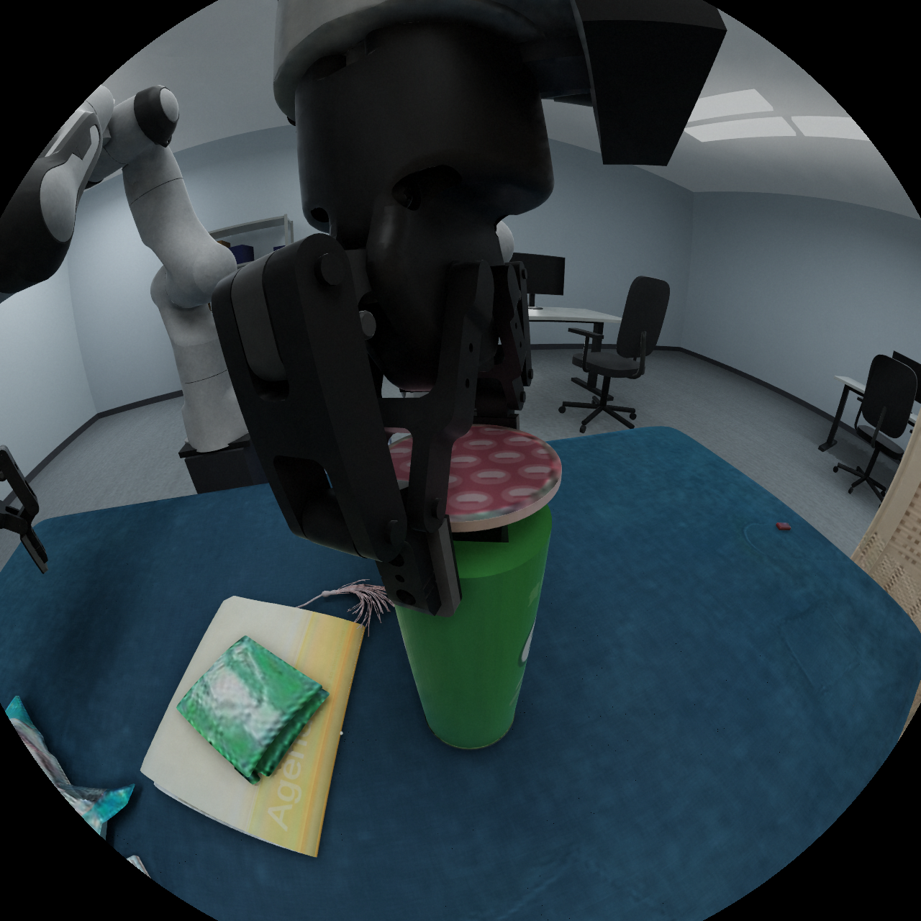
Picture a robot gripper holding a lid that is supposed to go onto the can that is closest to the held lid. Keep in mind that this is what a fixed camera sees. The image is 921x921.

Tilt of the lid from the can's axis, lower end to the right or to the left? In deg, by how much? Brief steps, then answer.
Lower end at (463, 470)
10 mm back along its center line: (461, 445)
If it were straight, that would be at (463, 446)
The difference has a component of 1.7 px to the left
At about 2.88 px/mm, that's 1.7 / 2.88 = 0.6 mm
Its upper end leans asin(0.6 / 10) = 3° that way, so its lower end points to the right
=> Right, 3 degrees
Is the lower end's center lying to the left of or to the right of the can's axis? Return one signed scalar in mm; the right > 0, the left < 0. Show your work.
Lower end at (463, 470), can at (464, 511)
Gap along the axis ≈ 18.5 mm
Pushed straight on, it lands at (463, 511)
Its miss has a component of 1.0 px to the left
Scale that way ≈ 2.57 px/mm
Offset = 1.0 / 2.57 = 0.4 mm
=> -0.4
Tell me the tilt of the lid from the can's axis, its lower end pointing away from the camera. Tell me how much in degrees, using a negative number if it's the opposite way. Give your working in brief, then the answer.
If it were straight, the lid would be seen about 58° from end-on
It's seen about 60° from end-on
Its upper end leans 60 - 58 = 2° further from the camera, so its lower end points nearer to the camera
=> -2
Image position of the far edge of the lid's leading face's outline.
(463, 432)
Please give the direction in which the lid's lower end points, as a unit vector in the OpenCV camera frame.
[0.06, 0.88, 0.47]
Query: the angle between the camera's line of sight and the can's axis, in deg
52 degrees
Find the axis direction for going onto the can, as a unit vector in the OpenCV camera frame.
[0.00, 0.87, 0.50]
